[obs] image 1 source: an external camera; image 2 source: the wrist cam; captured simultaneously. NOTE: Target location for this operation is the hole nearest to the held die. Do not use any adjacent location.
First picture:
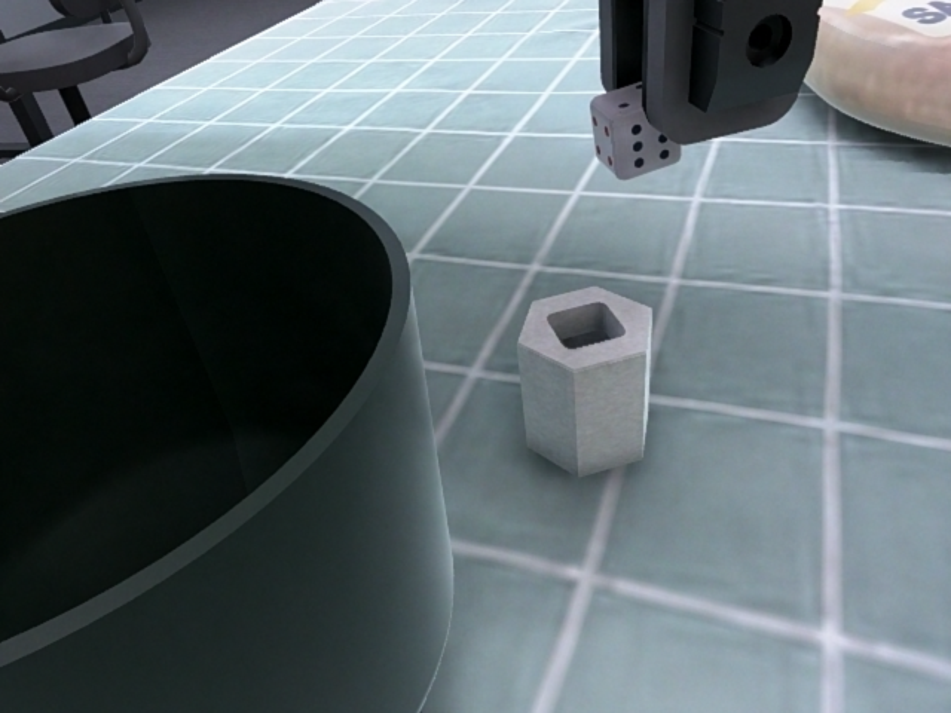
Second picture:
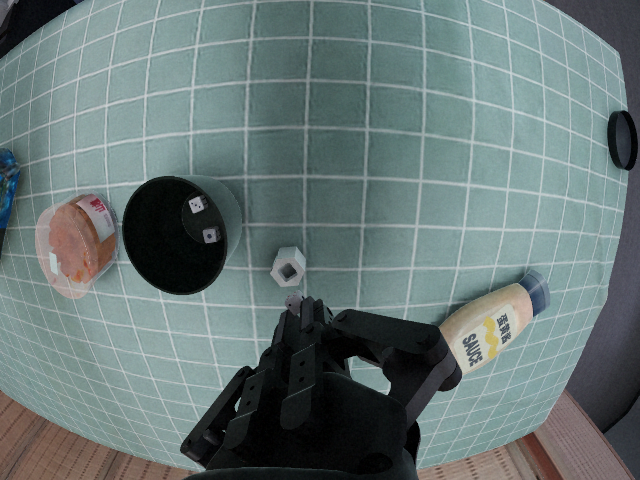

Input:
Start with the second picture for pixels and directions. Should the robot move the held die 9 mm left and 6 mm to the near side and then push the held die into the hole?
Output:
No. Tilt the held die's rear end 4.4° right and 4.6° to the far side, pivoting on its leading end. Then make that move, and push it straight in.
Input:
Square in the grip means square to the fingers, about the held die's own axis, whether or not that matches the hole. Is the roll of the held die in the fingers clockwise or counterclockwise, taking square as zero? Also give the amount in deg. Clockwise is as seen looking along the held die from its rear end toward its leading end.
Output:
Clockwise, 0.9°
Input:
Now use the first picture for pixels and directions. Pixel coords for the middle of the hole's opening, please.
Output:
(585, 324)
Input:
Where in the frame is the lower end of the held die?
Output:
(638, 162)
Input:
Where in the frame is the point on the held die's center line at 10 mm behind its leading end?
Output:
(633, 104)
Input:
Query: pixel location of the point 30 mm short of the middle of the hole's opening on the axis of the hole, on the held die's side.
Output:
(580, 172)
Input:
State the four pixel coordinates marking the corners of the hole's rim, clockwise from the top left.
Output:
(543, 315), (603, 300), (629, 334), (565, 351)
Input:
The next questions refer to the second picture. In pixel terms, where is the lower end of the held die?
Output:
(297, 299)
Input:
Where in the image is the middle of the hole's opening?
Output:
(287, 272)
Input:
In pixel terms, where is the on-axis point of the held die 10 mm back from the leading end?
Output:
(295, 305)
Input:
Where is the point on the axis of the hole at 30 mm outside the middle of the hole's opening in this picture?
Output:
(284, 290)
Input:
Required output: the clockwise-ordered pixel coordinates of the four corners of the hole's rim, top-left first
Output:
(276, 270), (289, 262), (298, 274), (285, 282)
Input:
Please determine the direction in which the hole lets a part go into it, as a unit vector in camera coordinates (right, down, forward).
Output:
[-0.03, -0.27, 0.96]
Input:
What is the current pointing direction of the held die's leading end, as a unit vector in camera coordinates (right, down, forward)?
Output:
[0.03, -0.19, 0.98]
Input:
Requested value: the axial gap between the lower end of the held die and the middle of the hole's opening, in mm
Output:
28 mm
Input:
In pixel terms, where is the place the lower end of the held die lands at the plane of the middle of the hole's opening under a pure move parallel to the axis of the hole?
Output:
(298, 281)
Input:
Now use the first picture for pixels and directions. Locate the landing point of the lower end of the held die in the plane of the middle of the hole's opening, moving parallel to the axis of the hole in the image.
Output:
(634, 303)
